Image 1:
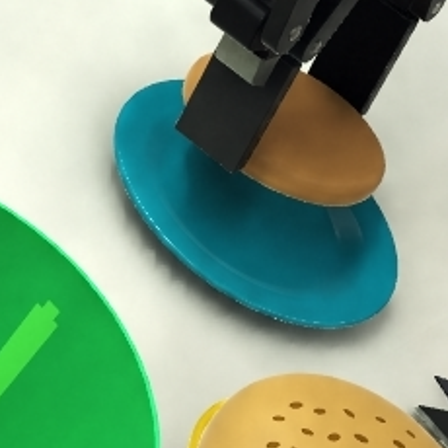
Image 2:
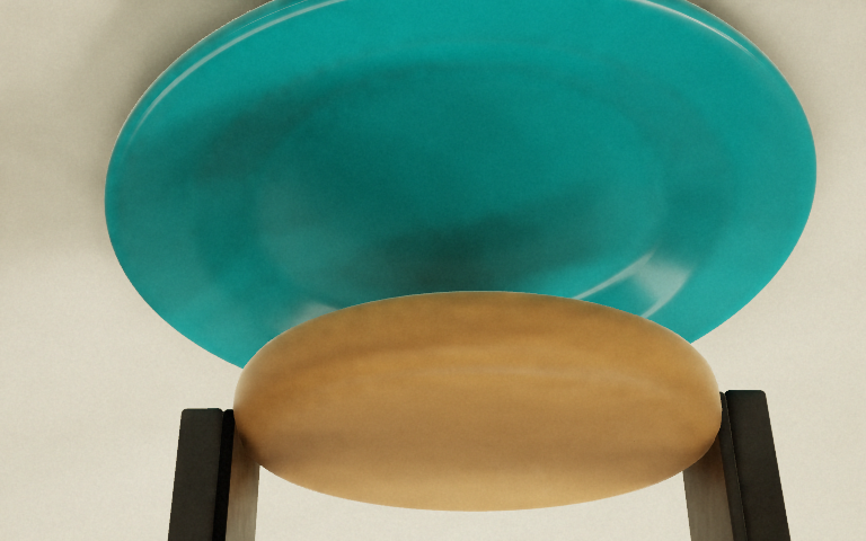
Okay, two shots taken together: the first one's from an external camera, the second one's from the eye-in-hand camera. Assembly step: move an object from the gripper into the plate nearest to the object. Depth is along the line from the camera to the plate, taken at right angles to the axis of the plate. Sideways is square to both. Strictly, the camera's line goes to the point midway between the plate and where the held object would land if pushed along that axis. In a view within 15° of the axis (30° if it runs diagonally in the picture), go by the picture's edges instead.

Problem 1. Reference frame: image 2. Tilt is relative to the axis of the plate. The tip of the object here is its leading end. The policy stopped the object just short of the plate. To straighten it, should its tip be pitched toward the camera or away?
Its tip should be pitched away from the camera.
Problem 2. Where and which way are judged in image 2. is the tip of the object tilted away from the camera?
no
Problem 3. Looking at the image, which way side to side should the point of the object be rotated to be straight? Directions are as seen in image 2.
Left
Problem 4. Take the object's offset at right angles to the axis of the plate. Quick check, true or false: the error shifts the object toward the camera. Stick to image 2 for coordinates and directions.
False
